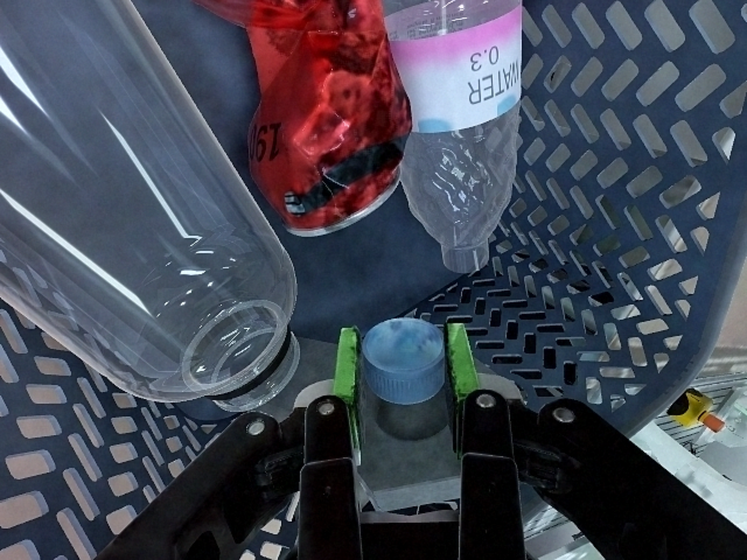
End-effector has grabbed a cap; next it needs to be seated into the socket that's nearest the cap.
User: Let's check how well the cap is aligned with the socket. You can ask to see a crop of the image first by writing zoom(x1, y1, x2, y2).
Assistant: zoom(330, 300, 530, 500)
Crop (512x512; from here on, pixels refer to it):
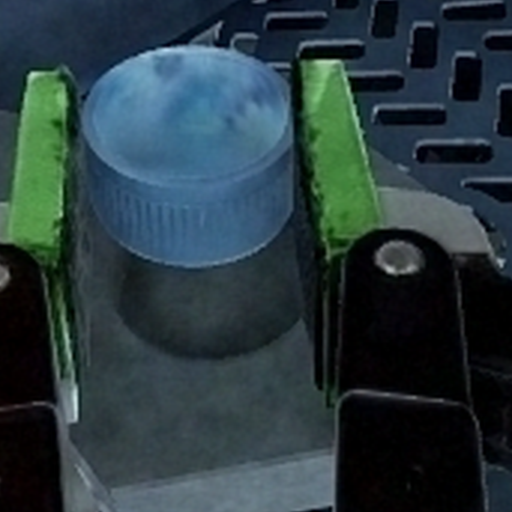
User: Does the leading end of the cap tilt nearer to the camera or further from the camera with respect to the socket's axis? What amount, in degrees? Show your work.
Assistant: Leading end at (193, 194)
10 mm back along its center line: (191, 144)
If it were straight, that would be at (181, 150)
The difference has a component of 4.2 px further from the camera
At about 5.3 px/mm, that's 4.2 / 5.3 = 0.8 mm
Its tail end leans asin(0.8 / 10) = 5° that way, so its leading end points nearer to the camera
So: nearer, 5 degrees
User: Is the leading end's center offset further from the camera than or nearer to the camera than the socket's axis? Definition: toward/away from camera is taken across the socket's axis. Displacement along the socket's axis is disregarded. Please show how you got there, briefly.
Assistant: Leading end at (193, 194), socket at (213, 259)
Gap along the axis ≈ 19.8 mm
Pushed straight in, it lands at (214, 272)
Its miss has a component of 12.9 px nearer to the camera
Scale that way ≈ 5.28 px/mm
Offset = 12.9 / 5.28 = 2.4 mm
So: nearer
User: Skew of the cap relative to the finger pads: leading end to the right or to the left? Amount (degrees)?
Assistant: left, 1 degree
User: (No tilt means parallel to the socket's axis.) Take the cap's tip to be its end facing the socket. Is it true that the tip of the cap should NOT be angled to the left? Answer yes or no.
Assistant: yes
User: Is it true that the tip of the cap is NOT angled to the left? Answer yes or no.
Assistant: no
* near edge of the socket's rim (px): (239, 355)
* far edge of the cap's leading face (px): (173, 129)
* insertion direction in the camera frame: [0.22, 0.76, 0.61]
